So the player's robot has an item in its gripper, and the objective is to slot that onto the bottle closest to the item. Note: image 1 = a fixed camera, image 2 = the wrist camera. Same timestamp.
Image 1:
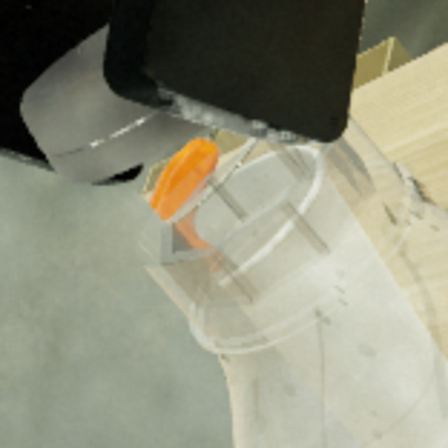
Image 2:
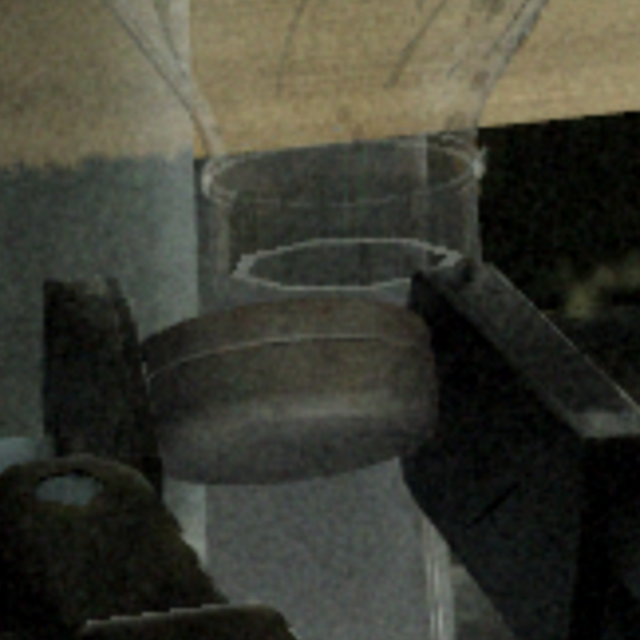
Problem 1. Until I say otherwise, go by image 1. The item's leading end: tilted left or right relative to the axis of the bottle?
left
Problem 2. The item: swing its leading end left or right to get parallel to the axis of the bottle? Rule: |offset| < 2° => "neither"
right
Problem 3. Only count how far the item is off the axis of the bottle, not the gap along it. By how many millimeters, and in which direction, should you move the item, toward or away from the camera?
9 mm toward the camera
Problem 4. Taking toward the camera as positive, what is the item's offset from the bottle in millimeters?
-9 mm
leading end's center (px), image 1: [171, 111]
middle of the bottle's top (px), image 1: [242, 188]
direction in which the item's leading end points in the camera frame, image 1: [0.55, 0.83, 0.12]
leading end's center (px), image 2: [275, 346]
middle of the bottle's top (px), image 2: [344, 266]
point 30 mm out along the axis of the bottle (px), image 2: [361, 603]
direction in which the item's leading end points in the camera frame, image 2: [-0.08, -0.94, 0.33]
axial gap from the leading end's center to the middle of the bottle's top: 8 mm
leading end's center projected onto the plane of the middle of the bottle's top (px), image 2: [271, 255]
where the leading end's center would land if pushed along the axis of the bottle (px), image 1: [221, 170]
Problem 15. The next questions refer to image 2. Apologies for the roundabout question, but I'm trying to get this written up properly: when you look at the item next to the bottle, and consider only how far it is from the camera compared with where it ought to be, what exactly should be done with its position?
Move it farther from the camera
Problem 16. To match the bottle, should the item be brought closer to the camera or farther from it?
Farther
